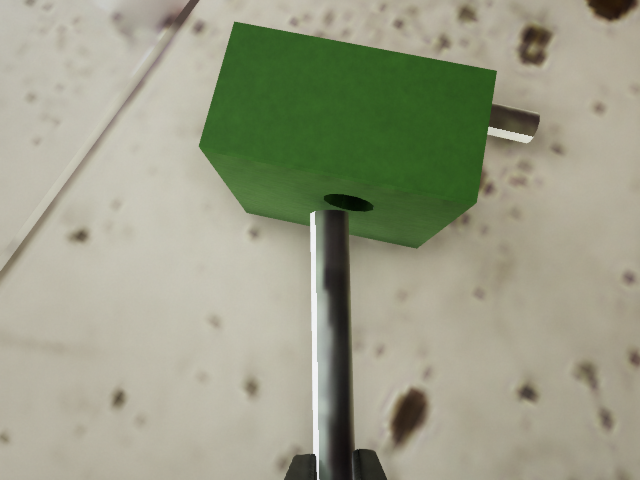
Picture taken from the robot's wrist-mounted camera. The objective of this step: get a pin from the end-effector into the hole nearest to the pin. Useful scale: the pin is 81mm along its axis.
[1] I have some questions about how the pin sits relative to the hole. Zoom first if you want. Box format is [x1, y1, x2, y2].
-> [230, 190, 420, 380]
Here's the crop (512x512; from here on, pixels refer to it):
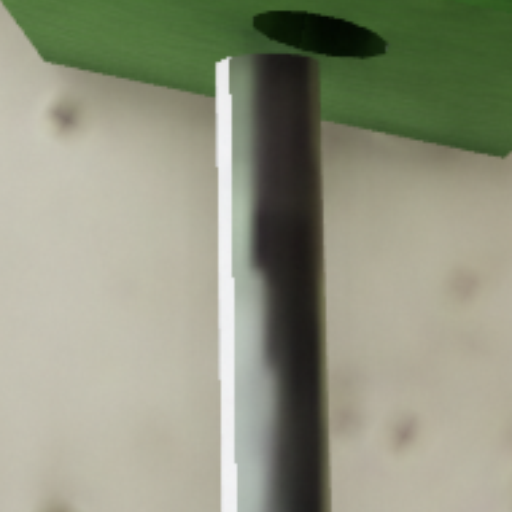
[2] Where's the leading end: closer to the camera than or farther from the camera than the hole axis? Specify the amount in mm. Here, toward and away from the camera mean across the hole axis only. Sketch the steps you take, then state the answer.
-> Leading end at [267, 65], hole at [319, 35]
Gap along the axis ≈ 2.3 mm
Pushed straight in, it lands at [273, 40]
Its miss has a component of 14.6 px farther from the camera
Scale that way ≈ 3.14 px/mm
Offset = 14.6 / 3.14 = 4.6 mm
Answer: 4.6 mm farther
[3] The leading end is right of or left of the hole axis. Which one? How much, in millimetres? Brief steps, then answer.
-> Leading end at [267, 65], hole at [319, 35]
Gap along the axis ≈ 2.3 mm
Pushed straight in, it lands at [273, 40]
Its miss has a component of 44.4 px left
Scale that way ≈ 11.61 px/mm
Offset = 44.4 / 11.61 = 3.8 mm
Answer: 3.8 mm left
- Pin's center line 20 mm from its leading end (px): [272, 295]
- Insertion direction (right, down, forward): [0.21, -0.96, 0.18]
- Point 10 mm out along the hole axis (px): [295, 149]
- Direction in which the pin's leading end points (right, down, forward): [-0.02, -0.99, 0.17]
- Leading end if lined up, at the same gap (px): [314, 61]
